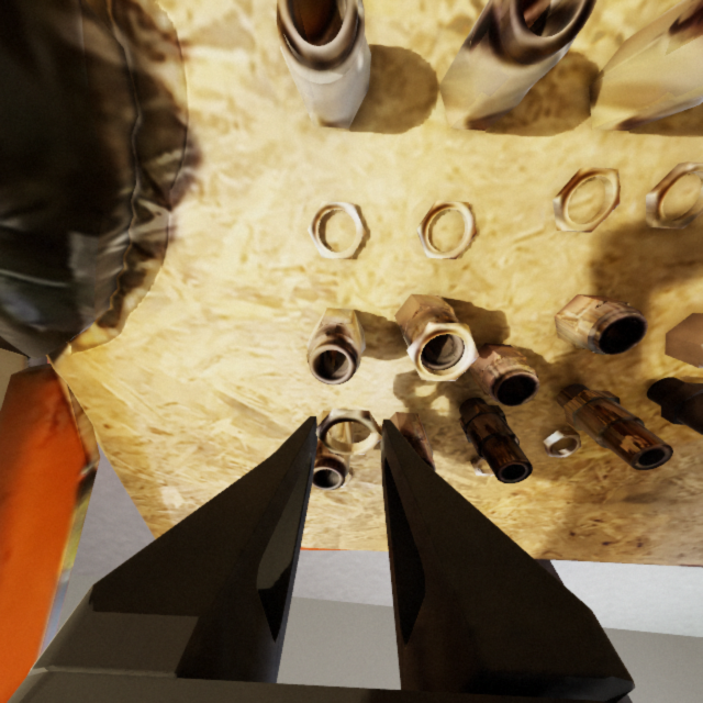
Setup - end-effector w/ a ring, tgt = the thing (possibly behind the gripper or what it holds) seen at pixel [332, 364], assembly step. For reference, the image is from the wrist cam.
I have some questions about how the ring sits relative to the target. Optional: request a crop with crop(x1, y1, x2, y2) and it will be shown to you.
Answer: crop(290, 300, 460, 470)
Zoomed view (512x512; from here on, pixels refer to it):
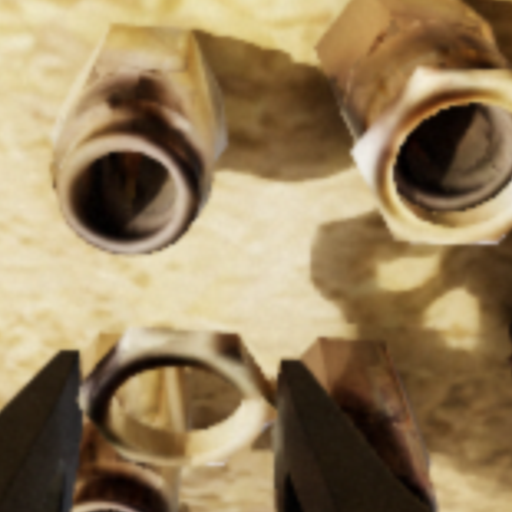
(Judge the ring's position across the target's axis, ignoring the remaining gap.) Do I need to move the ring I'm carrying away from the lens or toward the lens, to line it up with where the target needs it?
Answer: I need to move it toward the lens.
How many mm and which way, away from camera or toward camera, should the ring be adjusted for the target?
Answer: 24 mm toward the camera.
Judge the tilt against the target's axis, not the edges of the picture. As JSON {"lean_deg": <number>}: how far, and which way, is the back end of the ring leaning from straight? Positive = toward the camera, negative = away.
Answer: {"lean_deg": -8}
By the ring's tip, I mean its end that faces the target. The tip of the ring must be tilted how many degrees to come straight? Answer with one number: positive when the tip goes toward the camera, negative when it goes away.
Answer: -8°
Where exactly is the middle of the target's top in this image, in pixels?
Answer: (128, 195)
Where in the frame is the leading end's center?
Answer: (179, 390)
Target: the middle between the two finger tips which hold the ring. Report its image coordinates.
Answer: (179, 387)
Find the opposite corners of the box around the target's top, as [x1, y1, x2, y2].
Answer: [55, 129, 200, 256]
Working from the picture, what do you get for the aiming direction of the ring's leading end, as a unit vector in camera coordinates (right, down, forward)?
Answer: [0.03, -0.55, 0.83]
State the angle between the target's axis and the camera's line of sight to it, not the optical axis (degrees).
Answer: 29
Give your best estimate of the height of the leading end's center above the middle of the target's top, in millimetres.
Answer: 13
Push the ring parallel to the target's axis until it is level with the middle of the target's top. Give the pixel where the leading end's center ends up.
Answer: (181, 333)
